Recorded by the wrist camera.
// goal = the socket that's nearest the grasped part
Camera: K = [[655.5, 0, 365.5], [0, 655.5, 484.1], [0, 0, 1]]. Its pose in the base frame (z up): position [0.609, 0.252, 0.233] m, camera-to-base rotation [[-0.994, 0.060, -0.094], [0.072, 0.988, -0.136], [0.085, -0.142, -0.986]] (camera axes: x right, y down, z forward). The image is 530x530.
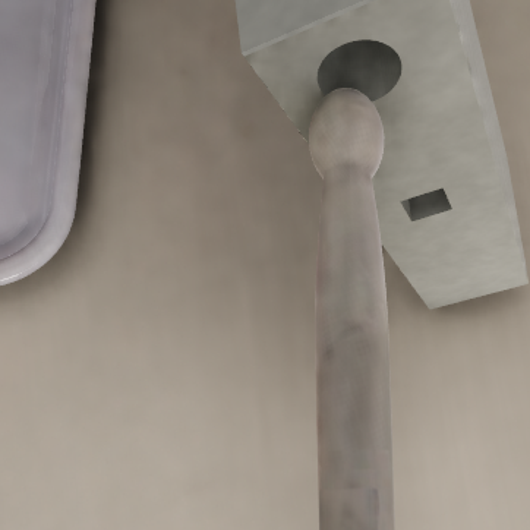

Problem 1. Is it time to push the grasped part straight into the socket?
Not yet. Tilt the grasped part's tail end 6.3° to the right and 2.3° nearer to the camera, pivoting on its leading end. Shift the grasped part 3.3 mm to the right and 3.9 mm nearer to the camera. Then push it straight in.
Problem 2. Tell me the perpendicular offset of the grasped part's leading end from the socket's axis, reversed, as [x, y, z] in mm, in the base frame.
[-2.6, -0.2, 4.4]
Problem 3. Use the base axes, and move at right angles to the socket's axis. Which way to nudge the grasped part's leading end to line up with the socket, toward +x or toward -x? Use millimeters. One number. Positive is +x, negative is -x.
-2.6
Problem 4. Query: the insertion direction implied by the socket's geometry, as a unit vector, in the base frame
[0.06, -1.00, 0.00]
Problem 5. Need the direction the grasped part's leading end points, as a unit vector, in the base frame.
[-0.04, -1.00, 0.06]
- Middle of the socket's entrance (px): [359, 74]
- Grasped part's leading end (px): [345, 94]
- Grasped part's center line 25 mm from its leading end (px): [348, 216]
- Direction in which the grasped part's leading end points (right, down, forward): [-0.03, -1.00, 0.08]
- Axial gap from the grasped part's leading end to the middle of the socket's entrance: 0.5 mm
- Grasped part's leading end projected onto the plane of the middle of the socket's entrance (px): [345, 92]
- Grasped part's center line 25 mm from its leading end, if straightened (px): [362, 212]
